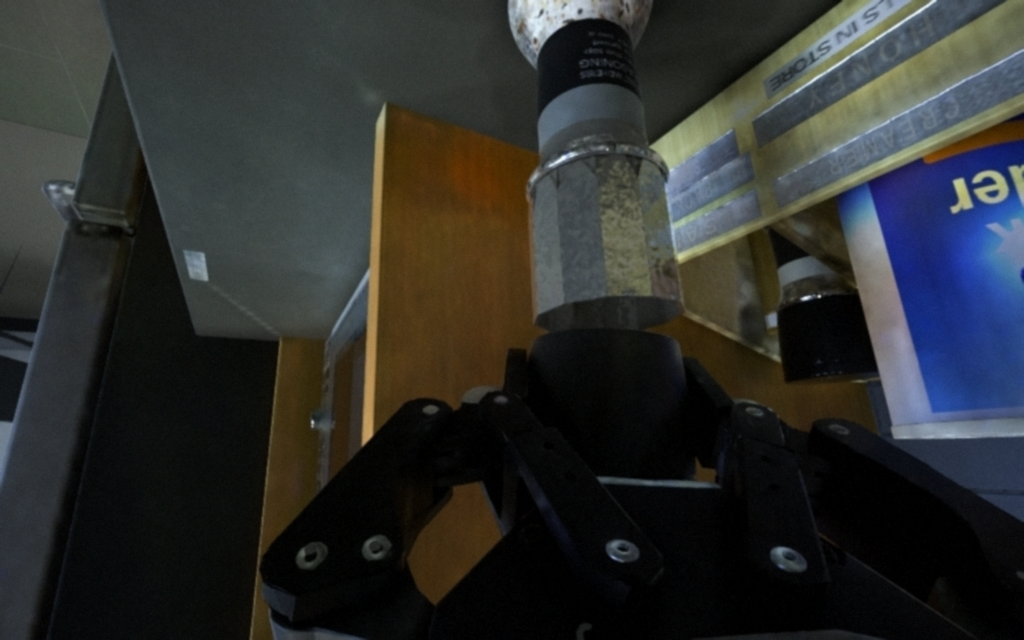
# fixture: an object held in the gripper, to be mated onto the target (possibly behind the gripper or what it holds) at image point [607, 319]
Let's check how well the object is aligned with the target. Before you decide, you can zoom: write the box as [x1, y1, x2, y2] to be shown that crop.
[470, 280, 720, 530]
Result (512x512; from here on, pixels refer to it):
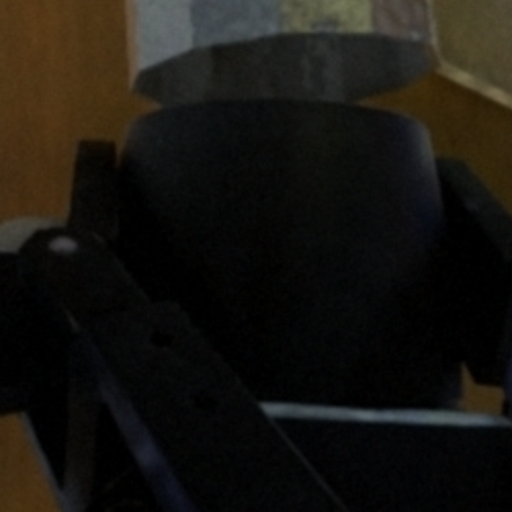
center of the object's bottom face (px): (272, 131)
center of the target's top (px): (281, 81)
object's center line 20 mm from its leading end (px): (272, 247)
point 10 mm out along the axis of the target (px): (287, 140)
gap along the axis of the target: 6.2 mm
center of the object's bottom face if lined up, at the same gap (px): (285, 117)
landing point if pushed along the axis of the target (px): (268, 96)
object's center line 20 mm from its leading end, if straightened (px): (283, 247)
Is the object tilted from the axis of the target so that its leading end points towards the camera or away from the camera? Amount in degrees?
0 degrees
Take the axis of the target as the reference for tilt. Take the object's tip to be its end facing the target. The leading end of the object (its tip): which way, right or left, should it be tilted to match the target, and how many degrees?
Left, 5°
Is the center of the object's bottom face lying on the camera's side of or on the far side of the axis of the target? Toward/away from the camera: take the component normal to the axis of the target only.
far side
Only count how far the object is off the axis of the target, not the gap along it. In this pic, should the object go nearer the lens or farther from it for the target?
Nearer
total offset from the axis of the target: 10.1 mm
